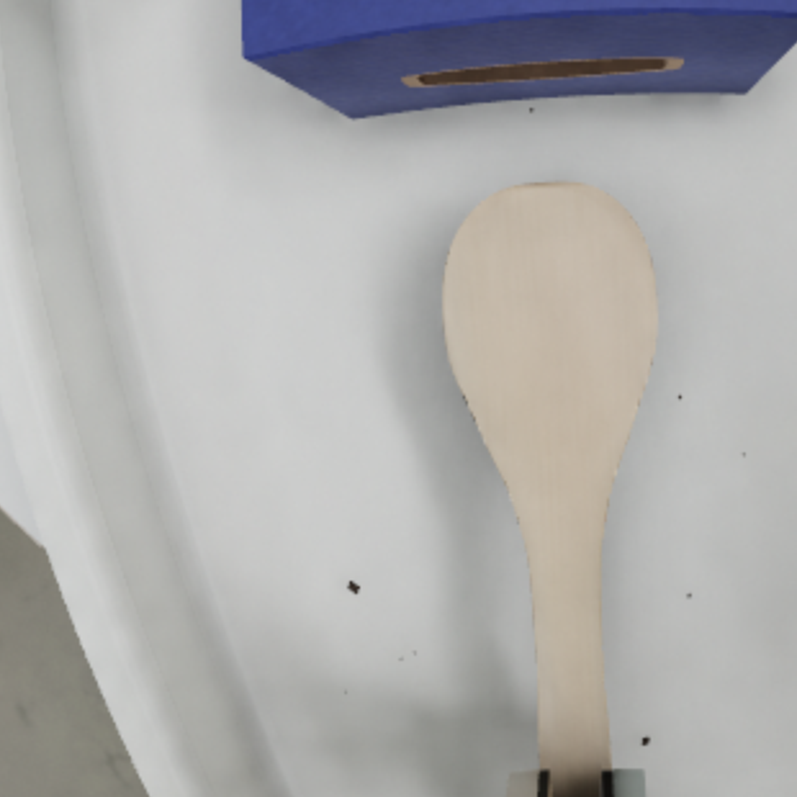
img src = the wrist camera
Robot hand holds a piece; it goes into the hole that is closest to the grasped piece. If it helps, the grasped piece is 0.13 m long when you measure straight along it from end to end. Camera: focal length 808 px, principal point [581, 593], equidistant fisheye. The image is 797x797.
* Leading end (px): [544, 182]
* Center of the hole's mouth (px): [542, 71]
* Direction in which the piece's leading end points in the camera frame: [-0.05, -0.96, -0.27]
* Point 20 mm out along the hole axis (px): [550, 200]
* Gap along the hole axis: 18 mm
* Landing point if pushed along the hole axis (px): [537, 63]
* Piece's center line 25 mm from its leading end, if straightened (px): [554, 355]
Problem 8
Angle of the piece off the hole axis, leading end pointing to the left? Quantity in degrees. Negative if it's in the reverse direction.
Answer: 0
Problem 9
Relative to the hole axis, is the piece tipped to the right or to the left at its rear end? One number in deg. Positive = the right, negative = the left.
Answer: 0
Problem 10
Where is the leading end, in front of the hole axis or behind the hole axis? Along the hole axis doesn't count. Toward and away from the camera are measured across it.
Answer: In front
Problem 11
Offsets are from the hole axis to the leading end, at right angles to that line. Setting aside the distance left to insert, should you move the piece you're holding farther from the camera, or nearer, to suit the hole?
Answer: Farther
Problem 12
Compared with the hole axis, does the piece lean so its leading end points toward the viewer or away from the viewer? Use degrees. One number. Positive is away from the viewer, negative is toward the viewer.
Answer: 7
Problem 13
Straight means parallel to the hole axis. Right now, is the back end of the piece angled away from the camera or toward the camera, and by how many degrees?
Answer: Toward the camera, 7 degrees
